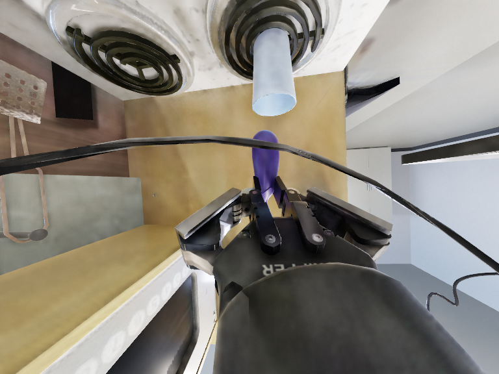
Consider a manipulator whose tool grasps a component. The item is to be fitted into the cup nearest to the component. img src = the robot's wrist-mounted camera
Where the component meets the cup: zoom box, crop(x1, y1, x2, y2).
crop(160, 70, 340, 250)
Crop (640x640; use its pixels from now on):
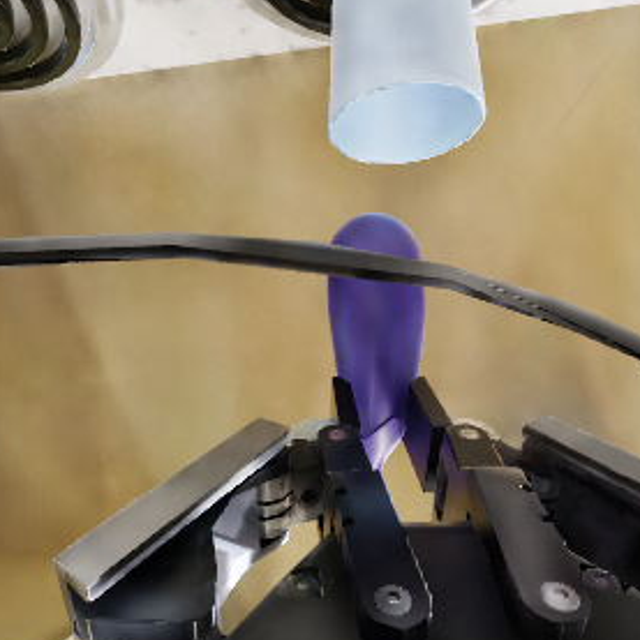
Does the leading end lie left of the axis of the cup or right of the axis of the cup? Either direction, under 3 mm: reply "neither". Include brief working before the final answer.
Leading end at [370, 213], cup at [405, 128]
Gap along the axis ≈ 25.8 mm
Pushed straight in, it lands at [366, 131]
Its miss has a component of 38.7 px left
Scale that way ≈ 3.21 px/mm
Offset = 38.7 / 3.21 = 12.1 mm
Answer: left
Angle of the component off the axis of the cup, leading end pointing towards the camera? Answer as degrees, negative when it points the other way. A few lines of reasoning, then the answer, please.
If it were straight, the component would be seen about 71° from end-on
It's seen about 77° from end-on
Its rear end leans 77 - 71 = 6° farther from the camera, so its leading end points closer to the camera
Answer: 6
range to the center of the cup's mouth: 18.9 cm
